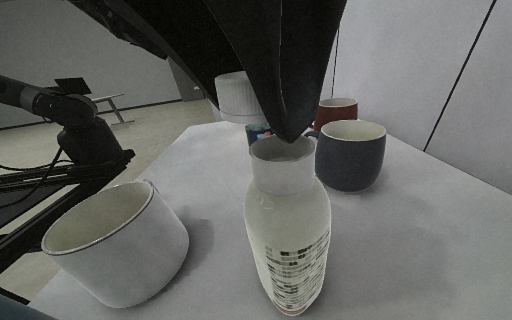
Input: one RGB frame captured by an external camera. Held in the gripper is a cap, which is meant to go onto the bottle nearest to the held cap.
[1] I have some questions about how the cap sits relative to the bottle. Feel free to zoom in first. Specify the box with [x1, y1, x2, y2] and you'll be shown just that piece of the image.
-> [180, 60, 360, 240]
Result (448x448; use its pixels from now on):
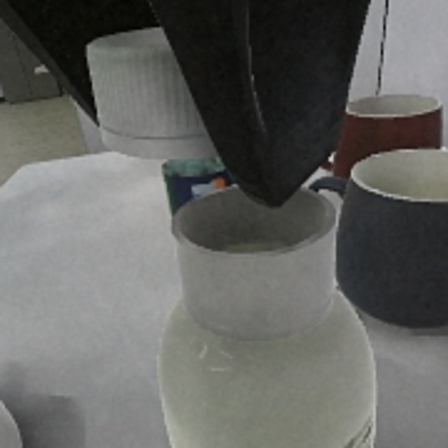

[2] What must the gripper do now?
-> Swing the cap's tail end 4° left and 3° farther from the camera, pivoting on its leading end. Move the cap 9.6 mm right and 11.2 mm closer to the camera. Then guide it straight on.

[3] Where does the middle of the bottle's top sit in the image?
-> (250, 214)

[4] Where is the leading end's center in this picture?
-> (194, 125)

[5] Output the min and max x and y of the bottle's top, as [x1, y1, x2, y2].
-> [169, 182, 336, 259]

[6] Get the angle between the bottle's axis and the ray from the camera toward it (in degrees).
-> 63

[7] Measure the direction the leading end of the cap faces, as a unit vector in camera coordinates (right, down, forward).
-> [0.08, 0.83, 0.55]

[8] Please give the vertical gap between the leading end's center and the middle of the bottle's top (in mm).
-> 16.5

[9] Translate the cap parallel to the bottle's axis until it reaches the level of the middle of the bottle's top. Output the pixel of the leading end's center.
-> (204, 197)

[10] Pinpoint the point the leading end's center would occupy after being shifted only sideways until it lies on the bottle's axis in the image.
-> (244, 133)

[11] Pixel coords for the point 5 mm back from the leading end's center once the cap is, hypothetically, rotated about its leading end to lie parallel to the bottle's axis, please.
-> (191, 101)
